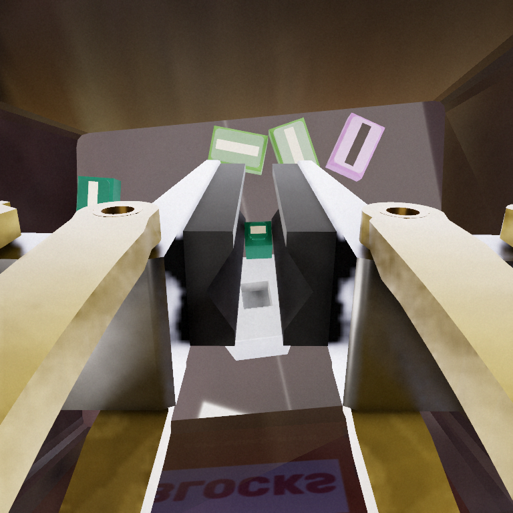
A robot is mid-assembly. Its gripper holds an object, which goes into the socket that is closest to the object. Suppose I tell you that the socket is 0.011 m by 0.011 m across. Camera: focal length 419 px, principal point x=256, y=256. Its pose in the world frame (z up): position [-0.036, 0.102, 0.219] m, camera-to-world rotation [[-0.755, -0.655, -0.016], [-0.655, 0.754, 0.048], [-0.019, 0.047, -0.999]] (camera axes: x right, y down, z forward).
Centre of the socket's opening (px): x=256, y=294
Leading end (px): x=258, y=247
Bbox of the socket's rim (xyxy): [240, 280, 272, 309]
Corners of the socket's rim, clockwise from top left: x=240, y=283, x=268, y=280, x=272, y=305, x=243, y=309
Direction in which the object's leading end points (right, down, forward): [0.01, 0.40, 0.92]
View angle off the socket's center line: 28.4 deg
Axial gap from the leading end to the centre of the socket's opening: 34.1 mm
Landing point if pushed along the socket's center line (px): x=257, y=298
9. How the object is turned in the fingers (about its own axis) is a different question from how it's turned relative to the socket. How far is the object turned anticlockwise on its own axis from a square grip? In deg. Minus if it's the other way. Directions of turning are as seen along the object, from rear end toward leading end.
+2.6
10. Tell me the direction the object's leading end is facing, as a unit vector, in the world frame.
[-0.29, 0.34, -0.90]
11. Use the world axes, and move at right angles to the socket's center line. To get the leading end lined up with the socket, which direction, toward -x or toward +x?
+x
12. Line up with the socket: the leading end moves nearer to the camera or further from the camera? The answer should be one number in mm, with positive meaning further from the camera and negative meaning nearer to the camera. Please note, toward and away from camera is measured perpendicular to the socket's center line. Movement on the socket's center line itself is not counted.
+1.7
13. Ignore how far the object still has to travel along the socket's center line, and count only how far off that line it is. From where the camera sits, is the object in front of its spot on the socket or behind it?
in front
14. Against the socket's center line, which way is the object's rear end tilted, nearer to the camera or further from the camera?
Nearer
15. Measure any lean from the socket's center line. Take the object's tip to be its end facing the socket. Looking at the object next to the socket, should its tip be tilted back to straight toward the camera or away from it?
Its tip should be tilted back toward the camera.
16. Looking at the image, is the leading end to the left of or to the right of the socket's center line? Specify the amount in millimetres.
0.3 mm right
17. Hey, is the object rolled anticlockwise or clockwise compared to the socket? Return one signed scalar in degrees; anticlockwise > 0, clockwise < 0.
-5.3
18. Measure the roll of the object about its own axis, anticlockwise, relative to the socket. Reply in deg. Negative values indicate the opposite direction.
-5.3
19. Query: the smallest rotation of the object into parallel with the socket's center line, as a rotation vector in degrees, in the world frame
[8, 6, -1]
